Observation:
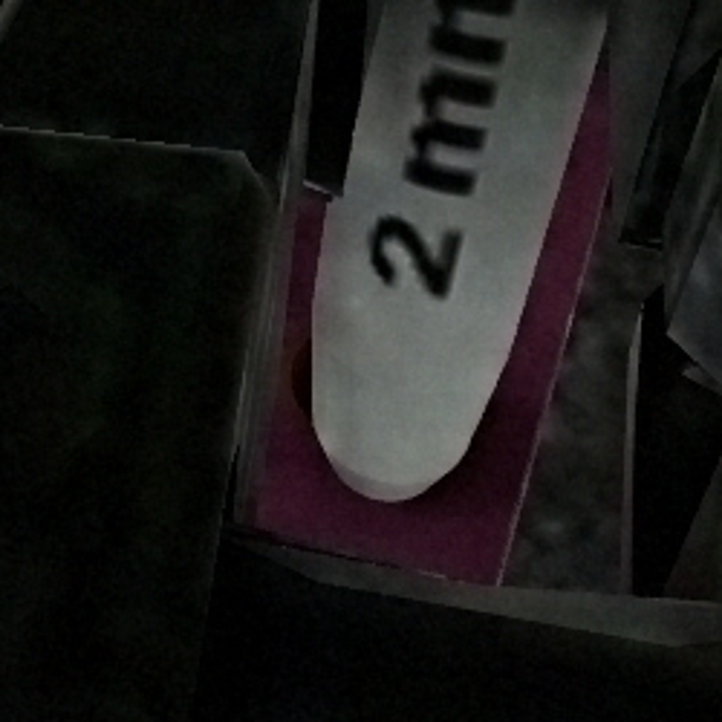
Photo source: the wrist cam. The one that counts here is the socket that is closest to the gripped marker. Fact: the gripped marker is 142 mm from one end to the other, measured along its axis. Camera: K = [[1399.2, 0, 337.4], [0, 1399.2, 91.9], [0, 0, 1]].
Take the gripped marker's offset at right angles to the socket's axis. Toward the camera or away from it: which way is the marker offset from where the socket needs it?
Toward
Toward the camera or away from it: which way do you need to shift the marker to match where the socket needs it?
Away
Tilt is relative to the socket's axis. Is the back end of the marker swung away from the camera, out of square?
No
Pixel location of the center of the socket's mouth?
(388, 384)
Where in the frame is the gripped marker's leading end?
(382, 461)
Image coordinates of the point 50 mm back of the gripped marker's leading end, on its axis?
(460, 58)
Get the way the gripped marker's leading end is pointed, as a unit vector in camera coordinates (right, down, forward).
[-0.11, 0.80, 0.59]
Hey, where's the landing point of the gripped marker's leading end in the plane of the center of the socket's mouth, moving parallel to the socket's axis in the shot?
(381, 469)
